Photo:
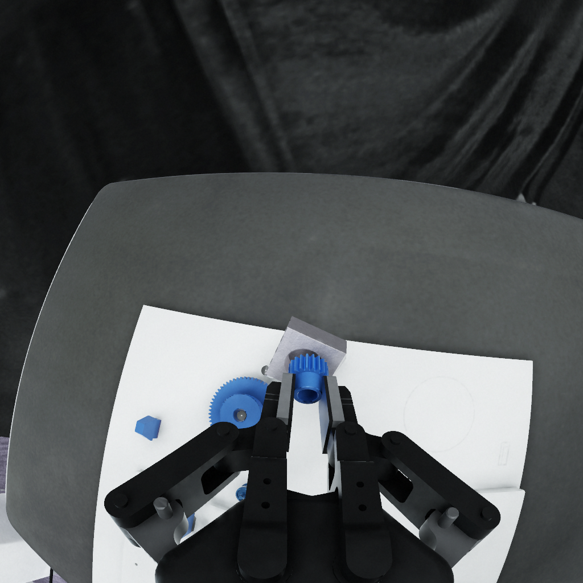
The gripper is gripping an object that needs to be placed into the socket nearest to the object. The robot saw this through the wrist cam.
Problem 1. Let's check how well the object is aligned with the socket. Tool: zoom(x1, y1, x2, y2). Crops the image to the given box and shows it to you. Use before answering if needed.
zoom(250, 330, 350, 430)
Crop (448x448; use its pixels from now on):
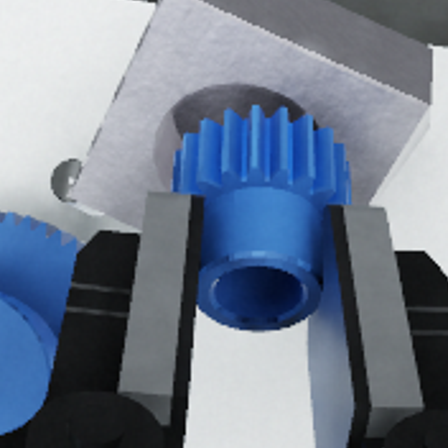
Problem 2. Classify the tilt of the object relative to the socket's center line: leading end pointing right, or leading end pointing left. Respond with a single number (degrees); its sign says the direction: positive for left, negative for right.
9
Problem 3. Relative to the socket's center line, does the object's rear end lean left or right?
Right
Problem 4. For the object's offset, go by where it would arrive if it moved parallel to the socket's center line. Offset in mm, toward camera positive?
2.5 mm
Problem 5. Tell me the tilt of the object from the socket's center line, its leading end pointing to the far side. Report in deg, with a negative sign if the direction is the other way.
-12
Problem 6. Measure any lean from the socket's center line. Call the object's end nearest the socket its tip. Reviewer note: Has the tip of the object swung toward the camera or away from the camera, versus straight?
The tip has swung 12° toward the camera.
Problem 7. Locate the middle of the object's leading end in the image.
(261, 167)
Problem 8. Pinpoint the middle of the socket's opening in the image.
(241, 160)
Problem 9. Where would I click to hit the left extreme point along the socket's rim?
(154, 138)
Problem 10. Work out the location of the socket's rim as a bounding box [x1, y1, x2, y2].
[153, 83, 330, 231]
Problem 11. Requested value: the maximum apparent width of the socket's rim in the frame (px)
180
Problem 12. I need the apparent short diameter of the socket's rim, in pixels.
146
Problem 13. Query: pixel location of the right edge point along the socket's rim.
(328, 181)
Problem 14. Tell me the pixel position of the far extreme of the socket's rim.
(224, 229)
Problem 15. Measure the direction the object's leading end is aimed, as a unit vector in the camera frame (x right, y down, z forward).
[0.05, -0.53, 0.84]
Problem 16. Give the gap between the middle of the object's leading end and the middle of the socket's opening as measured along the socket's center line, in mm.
4.1
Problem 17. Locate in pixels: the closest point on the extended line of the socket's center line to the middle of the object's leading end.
(236, 178)
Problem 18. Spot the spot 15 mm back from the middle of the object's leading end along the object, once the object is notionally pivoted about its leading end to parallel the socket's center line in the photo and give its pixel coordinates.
(244, 237)
